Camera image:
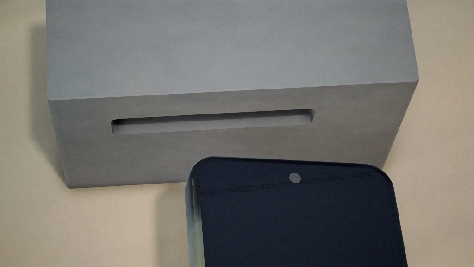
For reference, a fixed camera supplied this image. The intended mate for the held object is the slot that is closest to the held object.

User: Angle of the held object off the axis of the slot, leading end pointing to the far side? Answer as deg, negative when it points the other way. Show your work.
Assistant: Leading end at (287, 166)
30 mm back along its center line: (296, 238)
If it were straight, that would be at (296, 243)
The difference has a component of 4.4 px to the near side
At about 0.92 px/mm, that's 4.4 / 0.92 = 4.8 mm
Its back end leans asin(4.8 / 30) = 9° that way, so its leading end points to the far side
Final answer: 9
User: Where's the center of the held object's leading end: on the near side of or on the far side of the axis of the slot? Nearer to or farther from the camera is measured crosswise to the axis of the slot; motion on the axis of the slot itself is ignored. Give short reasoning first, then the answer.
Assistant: Leading end at (287, 166), slot at (213, 121)
Gap along the axis ≈ 23.8 mm
Pushed straight in, it lands at (281, 108)
Its miss has a component of 6.5 px to the near side
Scale that way ≈ 1.12 px/mm
Offset = 6.5 / 1.12 = 5.8 mm
Final answer: near side
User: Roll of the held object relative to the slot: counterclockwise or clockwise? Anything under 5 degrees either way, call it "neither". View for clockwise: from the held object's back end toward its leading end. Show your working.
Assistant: Across its leading end, its midline runs from (198, 162) to (374, 171)
Matched to the slot, that would run from (196, 171) to (378, 162)
So it's rolled about 11° clockwise
Final answer: clockwise
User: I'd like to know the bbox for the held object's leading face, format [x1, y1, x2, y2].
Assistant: [194, 152, 379, 179]
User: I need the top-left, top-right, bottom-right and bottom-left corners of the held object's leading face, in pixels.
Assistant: (201, 152), (379, 162), (369, 179), (194, 171)
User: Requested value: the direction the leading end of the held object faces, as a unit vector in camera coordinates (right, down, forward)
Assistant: [-0.08, -0.83, 0.55]
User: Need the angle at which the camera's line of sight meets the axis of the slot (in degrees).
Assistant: 65 degrees
